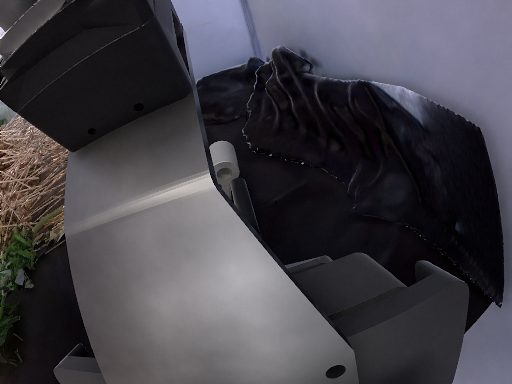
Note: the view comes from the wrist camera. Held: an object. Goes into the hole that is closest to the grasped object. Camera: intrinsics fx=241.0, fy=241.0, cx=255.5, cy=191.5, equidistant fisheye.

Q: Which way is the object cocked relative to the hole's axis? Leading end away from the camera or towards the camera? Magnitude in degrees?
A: 1° away
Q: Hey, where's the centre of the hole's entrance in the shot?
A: (224, 173)
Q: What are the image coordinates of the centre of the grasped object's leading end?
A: (237, 183)
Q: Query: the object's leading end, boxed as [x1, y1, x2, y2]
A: [230, 177, 245, 188]
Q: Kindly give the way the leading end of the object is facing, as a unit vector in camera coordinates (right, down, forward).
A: [-0.22, -0.70, 0.68]
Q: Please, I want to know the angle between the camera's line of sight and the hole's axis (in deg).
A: 42
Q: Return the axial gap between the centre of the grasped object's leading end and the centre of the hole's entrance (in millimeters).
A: 13.3
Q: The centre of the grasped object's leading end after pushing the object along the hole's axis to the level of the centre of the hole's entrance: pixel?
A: (235, 172)
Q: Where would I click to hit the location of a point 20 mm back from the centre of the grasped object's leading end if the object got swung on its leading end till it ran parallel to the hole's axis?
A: (241, 201)
